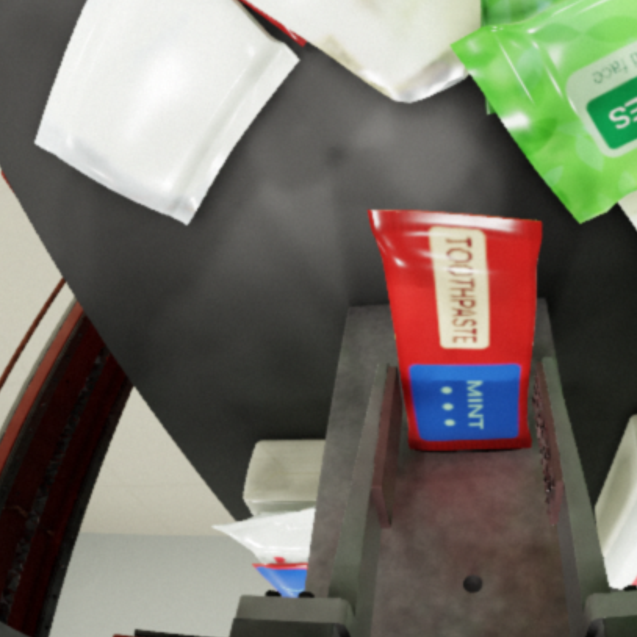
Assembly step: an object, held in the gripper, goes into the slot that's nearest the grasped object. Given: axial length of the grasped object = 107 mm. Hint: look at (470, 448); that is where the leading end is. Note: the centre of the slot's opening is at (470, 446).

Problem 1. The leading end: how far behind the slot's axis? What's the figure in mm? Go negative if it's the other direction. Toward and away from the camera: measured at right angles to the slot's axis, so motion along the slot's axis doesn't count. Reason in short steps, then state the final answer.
Leading end at (470, 448), slot at (470, 446)
Gap along the axis ≈ 1.5 mm
Pushed straight in, it lands at (470, 451)
Its miss has a component of 5.1 px toward the viewer
Scale that way ≈ 2.07 px/mm
Offset = 5.1 / 2.07 = 2.5 mm
Final answer: -2.5
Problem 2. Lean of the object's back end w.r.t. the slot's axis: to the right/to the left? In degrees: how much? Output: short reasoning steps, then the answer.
Leading end at (470, 448)
50 mm back along its center line: (464, 359)
If it were straight, that would be at (465, 359)
The difference has a component of 1.6 px to the left
At about 3.09 px/mm, that's 1.6 / 3.09 = 0.5 mm
Its back end leans asin(0.5 / 50) = 1° that way, so its leading end points to the right
Final answer: left, 1°
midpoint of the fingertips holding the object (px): (466, 384)
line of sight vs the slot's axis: 36°
